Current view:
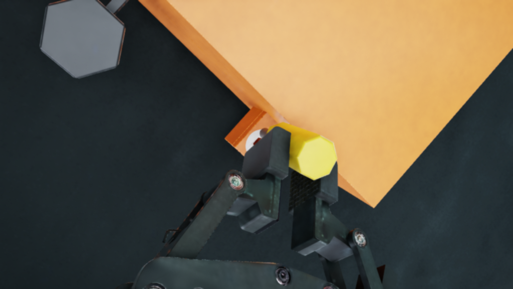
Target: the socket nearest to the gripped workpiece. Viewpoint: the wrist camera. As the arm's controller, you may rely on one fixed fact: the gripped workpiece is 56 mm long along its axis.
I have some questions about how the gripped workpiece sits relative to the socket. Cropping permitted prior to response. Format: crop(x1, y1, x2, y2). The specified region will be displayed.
crop(220, 60, 320, 160)
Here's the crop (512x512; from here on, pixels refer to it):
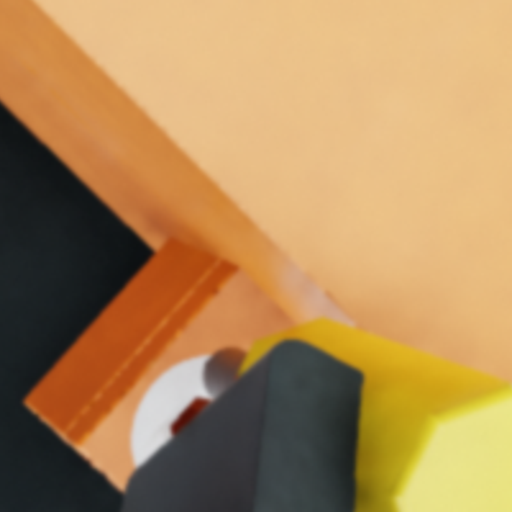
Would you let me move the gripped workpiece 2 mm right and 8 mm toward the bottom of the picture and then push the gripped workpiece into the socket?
Yes. It's already straight, so go ahead.
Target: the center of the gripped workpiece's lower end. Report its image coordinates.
(215, 368)
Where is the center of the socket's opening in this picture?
(209, 436)
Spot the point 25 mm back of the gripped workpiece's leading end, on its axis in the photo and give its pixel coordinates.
(320, 418)
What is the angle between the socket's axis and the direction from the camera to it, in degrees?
22
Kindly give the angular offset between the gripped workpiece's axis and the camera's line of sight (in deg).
21
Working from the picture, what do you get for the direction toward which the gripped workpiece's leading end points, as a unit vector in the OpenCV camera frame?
[-0.31, -0.18, 0.93]
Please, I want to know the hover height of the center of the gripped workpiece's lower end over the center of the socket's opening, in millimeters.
7
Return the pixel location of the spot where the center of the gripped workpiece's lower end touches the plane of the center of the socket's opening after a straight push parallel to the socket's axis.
(190, 354)
